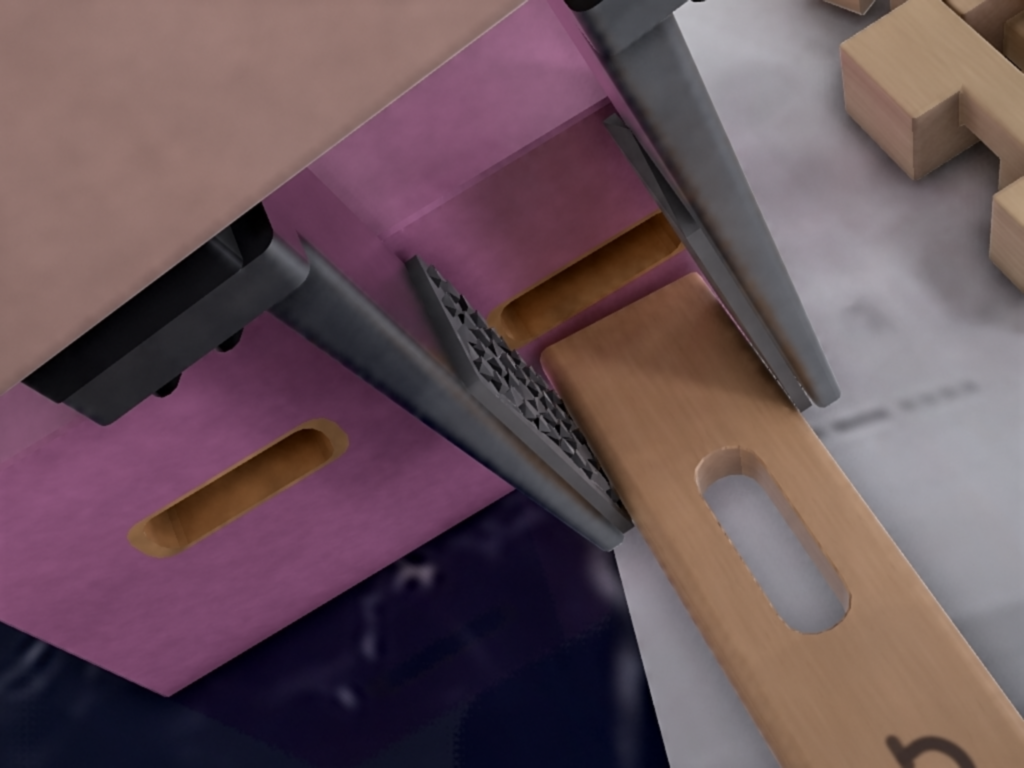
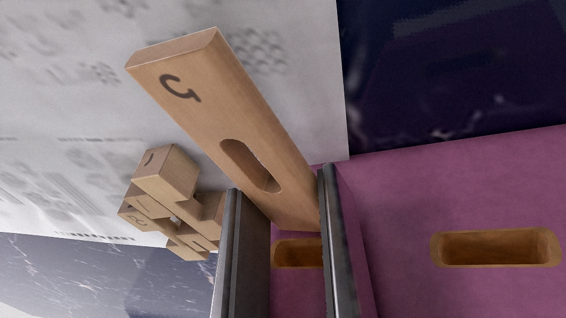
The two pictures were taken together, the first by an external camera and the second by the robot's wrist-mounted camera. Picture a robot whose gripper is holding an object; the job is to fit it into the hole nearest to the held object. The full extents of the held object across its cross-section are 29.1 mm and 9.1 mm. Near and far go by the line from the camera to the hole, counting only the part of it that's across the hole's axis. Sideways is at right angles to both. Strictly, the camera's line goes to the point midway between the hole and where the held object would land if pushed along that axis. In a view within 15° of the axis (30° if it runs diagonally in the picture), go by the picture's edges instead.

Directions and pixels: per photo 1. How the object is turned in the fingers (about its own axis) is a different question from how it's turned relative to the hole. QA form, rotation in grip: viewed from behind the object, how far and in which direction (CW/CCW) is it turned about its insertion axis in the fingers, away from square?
14° CW

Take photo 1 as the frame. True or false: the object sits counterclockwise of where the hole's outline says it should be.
False.

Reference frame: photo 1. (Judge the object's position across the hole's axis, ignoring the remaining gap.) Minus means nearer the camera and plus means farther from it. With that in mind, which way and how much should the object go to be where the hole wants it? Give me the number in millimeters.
-13 mm
